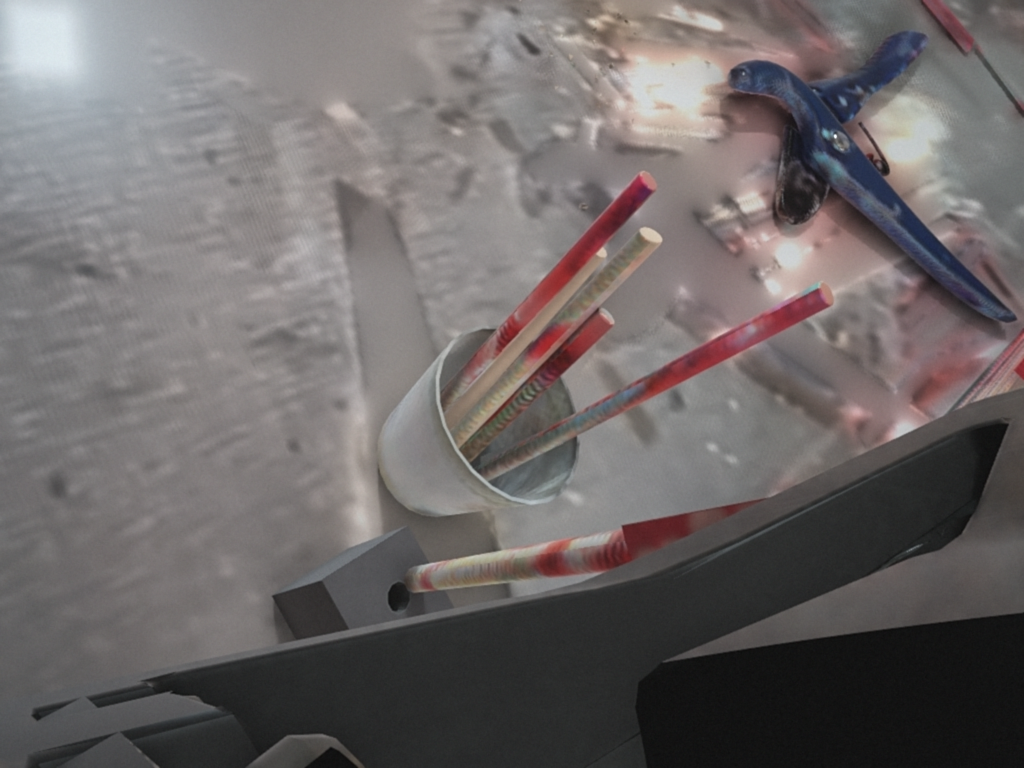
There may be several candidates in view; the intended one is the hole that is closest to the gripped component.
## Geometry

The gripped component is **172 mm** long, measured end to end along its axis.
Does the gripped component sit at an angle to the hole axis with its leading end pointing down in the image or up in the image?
up
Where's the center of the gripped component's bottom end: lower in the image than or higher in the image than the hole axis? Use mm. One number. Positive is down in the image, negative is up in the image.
-3.0
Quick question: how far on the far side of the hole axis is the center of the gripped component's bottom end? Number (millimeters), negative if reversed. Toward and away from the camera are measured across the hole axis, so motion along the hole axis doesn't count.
3.8
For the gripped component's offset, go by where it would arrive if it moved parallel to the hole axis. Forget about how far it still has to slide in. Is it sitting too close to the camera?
No
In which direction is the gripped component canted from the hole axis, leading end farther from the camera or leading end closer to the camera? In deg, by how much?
2° farther
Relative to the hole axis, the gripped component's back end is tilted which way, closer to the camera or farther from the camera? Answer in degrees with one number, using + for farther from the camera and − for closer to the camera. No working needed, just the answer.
-2
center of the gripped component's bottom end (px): x=412, y=579
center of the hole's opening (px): x=398, y=597
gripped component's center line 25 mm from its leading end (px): x=457, y=573
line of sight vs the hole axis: 22°
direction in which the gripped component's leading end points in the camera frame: [-0.46, 0.26, 0.85]
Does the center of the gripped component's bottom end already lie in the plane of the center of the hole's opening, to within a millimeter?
yes
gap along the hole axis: 0.7 mm
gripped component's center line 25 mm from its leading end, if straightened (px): x=461, y=568
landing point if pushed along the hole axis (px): x=411, y=579
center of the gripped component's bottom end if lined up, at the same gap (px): x=399, y=596
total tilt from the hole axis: 3°
